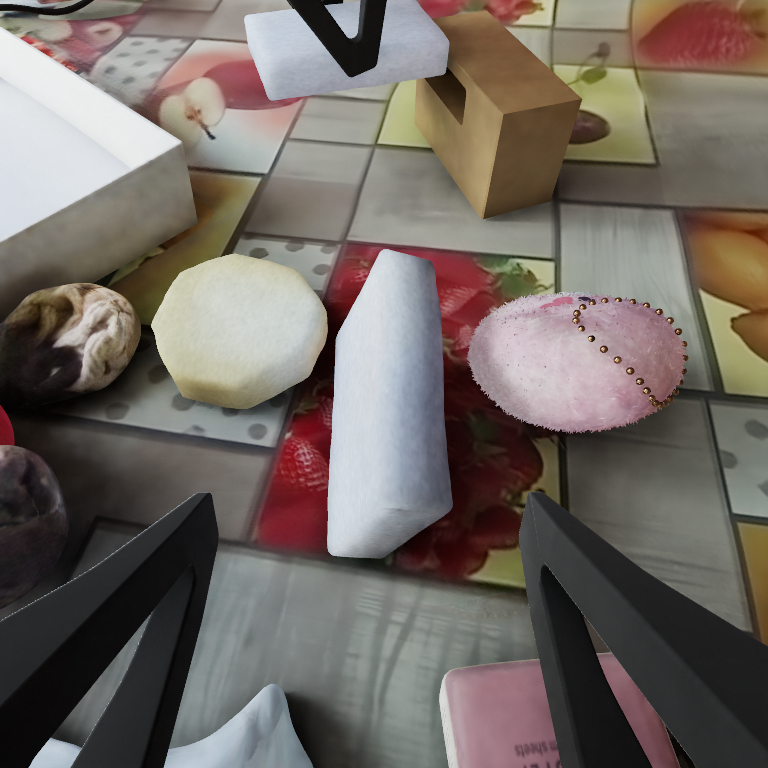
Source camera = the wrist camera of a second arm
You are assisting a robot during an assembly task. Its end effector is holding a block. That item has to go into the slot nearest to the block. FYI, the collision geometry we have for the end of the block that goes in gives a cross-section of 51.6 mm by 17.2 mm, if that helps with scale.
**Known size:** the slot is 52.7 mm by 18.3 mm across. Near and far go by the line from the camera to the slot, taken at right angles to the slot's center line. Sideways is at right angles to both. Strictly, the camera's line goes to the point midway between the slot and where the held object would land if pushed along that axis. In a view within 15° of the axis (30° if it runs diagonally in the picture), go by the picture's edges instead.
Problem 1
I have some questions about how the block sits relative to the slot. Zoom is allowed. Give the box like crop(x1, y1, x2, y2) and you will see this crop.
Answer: crop(170, 0, 530, 360)
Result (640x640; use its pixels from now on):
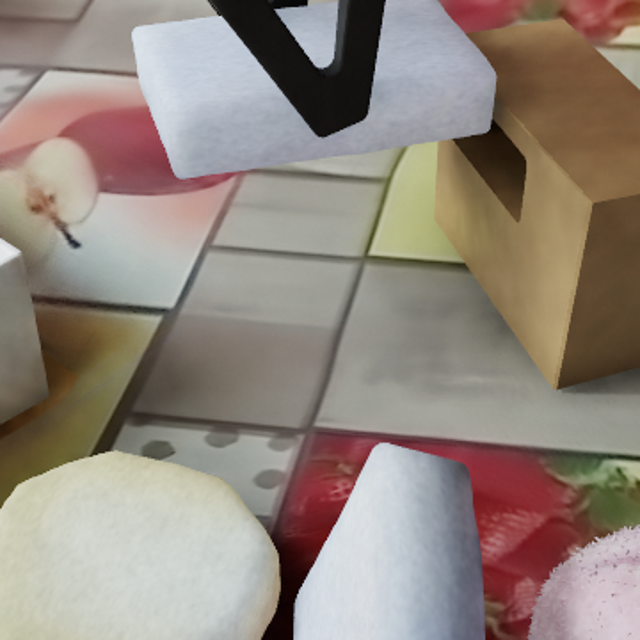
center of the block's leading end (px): (462, 60)
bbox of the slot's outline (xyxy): [450, 73, 528, 225]
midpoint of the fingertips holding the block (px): (311, 92)
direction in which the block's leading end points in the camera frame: [0.94, -0.26, 0.20]
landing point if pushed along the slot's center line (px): (465, 59)
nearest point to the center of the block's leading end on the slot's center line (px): (483, 148)

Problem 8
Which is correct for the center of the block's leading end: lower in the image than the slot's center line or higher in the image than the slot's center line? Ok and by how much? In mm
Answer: higher, 22.3 mm

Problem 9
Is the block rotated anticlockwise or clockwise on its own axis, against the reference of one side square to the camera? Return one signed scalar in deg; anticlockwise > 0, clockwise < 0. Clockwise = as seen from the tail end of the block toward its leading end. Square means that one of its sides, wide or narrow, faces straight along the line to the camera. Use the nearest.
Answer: -25

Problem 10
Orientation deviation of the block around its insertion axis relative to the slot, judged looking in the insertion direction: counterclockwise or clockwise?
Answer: clockwise

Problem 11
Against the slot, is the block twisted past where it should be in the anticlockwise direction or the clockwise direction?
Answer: clockwise

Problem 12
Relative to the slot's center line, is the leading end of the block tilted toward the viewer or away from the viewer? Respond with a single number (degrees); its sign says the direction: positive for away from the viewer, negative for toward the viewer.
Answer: 0

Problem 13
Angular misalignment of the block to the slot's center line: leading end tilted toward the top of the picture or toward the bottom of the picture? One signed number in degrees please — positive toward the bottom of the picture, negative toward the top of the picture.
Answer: +1
